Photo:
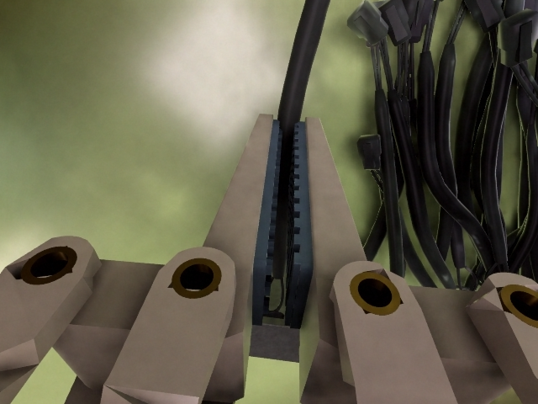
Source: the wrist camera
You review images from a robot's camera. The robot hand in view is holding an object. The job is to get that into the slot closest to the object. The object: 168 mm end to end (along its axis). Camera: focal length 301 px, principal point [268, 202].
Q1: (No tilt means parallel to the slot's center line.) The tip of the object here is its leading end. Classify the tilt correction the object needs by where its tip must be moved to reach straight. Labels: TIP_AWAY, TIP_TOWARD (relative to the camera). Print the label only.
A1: TIP_TOWARD
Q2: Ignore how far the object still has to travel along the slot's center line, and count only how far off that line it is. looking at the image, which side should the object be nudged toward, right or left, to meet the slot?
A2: right
